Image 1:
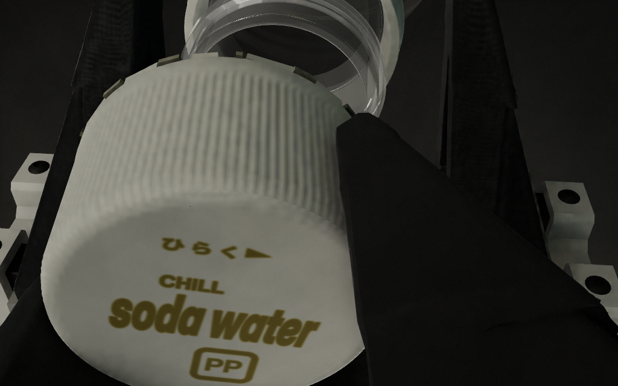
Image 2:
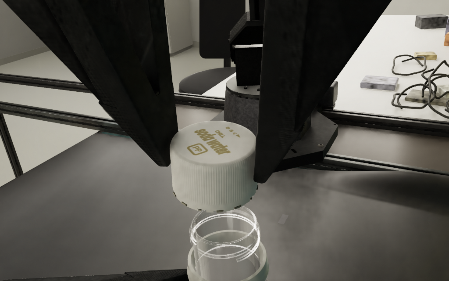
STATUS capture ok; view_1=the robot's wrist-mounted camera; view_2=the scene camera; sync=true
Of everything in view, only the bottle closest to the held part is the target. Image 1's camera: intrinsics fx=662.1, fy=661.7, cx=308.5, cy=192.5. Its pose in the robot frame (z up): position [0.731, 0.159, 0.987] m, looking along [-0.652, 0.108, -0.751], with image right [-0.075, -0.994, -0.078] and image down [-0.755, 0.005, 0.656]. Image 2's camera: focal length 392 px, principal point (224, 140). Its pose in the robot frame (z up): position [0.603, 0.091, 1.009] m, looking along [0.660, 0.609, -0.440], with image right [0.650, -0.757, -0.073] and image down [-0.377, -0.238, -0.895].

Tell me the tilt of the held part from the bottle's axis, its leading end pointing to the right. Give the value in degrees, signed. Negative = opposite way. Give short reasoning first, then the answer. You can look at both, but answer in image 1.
Leading end at (228, 176)
10 mm back along its center line: (222, 245)
If it were straight, that would be at (210, 244)
The difference has a component of 12.6 px to the right
At about 10.64 px/mm, that's 12.6 / 10.64 = 1.2 mm
Its tail end leans asin(1.2 / 10) = 7° that way, so its leading end points to the left
=> -7
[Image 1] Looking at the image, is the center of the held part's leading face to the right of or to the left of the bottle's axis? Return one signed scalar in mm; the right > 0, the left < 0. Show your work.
Leading end at (228, 176), bottle at (278, 106)
Gap along the axis ≈ 14.7 mm
Pushed straight on, it lands at (248, 100)
Its miss has a component of 30.8 px to the left
Scale that way ≈ 8.19 px/mm
Offset = 30.8 / 8.19 = 3.8 mm
=> -3.8
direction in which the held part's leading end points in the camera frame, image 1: [-0.04, -0.67, 0.74]
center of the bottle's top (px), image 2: (224, 222)
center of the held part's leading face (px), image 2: (215, 184)
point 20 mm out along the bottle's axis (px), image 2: (219, 175)
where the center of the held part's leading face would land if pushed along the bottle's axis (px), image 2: (218, 217)
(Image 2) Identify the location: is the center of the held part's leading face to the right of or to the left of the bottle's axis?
left
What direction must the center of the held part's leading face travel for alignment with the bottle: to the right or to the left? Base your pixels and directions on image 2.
right
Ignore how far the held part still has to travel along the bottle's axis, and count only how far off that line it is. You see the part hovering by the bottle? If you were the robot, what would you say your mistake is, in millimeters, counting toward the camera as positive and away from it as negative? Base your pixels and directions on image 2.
-3.3 mm
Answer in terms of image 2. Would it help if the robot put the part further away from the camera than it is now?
No
